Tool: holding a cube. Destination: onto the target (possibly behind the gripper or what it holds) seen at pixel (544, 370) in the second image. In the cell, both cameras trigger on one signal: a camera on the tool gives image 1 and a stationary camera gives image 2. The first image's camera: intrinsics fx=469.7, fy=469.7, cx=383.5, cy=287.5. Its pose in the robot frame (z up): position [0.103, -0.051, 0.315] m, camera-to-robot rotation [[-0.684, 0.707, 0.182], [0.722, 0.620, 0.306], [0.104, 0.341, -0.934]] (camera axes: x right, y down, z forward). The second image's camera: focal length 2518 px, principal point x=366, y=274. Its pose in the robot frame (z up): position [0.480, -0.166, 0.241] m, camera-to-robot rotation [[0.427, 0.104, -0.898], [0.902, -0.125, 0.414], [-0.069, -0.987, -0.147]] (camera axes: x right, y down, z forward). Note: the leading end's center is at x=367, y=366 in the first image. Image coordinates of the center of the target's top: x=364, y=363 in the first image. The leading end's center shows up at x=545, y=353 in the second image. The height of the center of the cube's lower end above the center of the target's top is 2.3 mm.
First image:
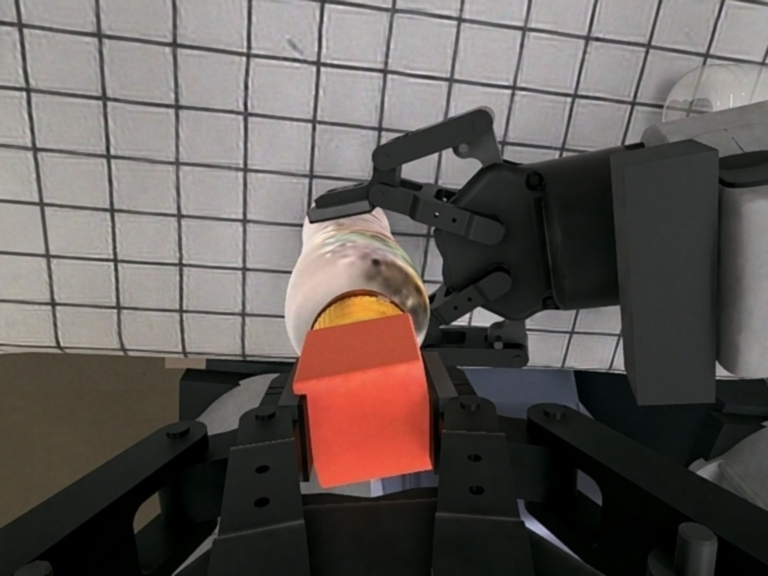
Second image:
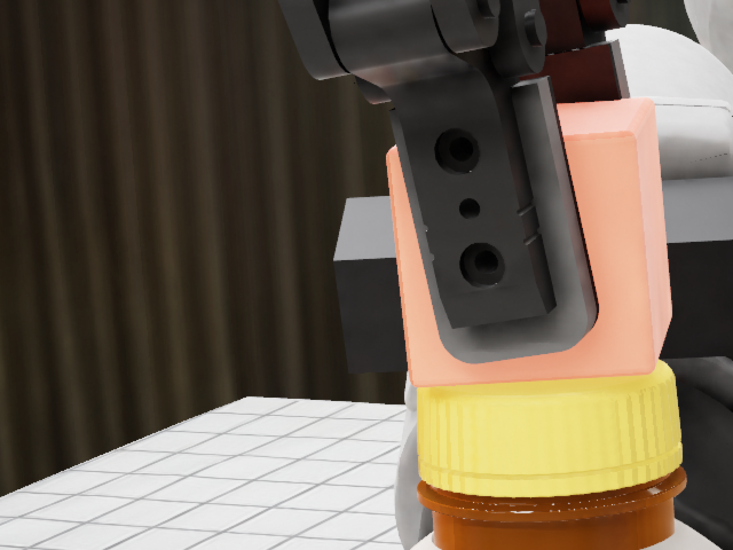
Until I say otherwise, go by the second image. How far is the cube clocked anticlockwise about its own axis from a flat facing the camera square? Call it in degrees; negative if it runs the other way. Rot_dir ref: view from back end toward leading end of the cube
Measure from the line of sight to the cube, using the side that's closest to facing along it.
-8
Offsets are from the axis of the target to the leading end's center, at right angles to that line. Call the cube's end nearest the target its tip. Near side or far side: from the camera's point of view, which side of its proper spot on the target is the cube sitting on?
Far side
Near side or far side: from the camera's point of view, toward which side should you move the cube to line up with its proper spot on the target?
Near side
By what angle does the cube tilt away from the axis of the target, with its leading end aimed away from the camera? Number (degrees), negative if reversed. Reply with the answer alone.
+3
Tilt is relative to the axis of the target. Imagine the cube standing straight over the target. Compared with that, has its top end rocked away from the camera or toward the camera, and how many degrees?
Toward the camera, 3 degrees.
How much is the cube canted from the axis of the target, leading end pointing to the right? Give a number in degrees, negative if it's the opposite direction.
+2
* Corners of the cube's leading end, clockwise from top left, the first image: x=305, y=329, x=409, y=310, x=425, y=401, x=328, y=418
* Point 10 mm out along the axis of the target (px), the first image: x=366, y=378
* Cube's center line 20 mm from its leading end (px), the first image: x=368, y=398
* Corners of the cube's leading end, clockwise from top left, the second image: x=447, y=333, x=673, y=319, x=655, y=376, x=408, y=390
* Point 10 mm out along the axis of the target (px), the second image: x=540, y=303
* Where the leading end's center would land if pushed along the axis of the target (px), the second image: x=546, y=369
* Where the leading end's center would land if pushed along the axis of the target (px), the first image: x=367, y=363
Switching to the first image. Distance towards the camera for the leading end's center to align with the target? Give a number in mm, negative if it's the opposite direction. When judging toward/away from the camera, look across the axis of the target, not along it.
+0.2
